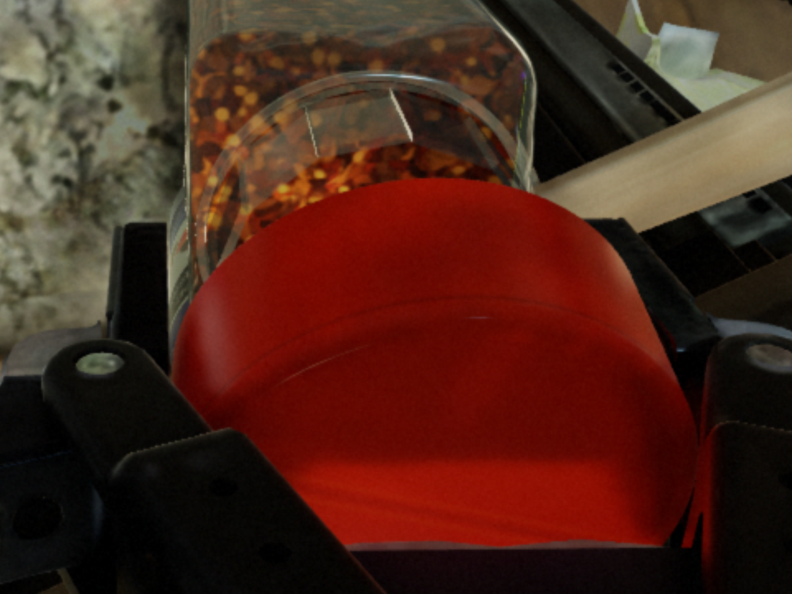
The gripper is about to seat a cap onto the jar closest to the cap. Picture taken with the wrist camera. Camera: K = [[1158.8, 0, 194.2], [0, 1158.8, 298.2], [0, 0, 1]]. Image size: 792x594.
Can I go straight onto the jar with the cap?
Not yet. Swing the cap's tail end 4 deg right and 11 deg closer to the camera, pivoting on its leading end. Move the cap 0.0056 m farther from the camera. Then guide it straight on.
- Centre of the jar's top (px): [383, 296]
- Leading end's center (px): [403, 369]
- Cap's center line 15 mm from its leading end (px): [422, 462]
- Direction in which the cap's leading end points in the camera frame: [-0.01, -0.65, 0.76]
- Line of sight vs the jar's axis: 30 deg

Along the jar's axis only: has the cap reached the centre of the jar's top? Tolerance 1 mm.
No
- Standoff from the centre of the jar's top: 0.0282 m
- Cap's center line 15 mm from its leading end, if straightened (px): [425, 441]
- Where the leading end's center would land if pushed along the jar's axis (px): [371, 265]
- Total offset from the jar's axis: 0.0056 m
